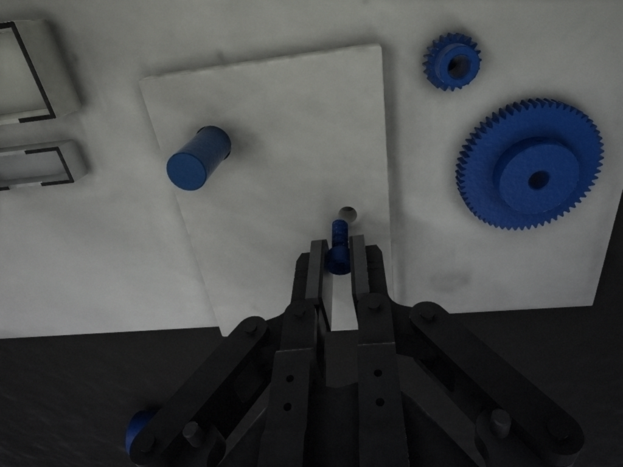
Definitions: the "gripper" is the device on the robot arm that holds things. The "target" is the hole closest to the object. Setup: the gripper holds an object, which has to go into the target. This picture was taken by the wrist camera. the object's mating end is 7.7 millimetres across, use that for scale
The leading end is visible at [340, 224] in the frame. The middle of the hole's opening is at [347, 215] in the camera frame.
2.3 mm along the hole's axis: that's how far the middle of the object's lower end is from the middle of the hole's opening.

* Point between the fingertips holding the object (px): [340, 262]
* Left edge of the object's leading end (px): [331, 224]
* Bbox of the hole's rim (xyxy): [338, 206, 356, 223]
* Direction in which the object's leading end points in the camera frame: [0.04, -0.74, 0.67]
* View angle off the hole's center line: 27.1°
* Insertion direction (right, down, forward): [0.07, -0.50, 0.87]
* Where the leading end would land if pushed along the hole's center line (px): [340, 222]

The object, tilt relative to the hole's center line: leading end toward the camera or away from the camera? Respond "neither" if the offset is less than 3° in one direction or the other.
Toward

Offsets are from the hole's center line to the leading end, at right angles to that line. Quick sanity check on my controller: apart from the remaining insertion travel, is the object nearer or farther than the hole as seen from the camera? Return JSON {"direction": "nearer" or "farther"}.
{"direction": "farther"}

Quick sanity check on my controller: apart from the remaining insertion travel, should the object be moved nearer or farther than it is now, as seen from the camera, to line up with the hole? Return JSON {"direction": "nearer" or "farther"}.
{"direction": "nearer"}

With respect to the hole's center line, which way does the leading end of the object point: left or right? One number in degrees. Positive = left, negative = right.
0.7
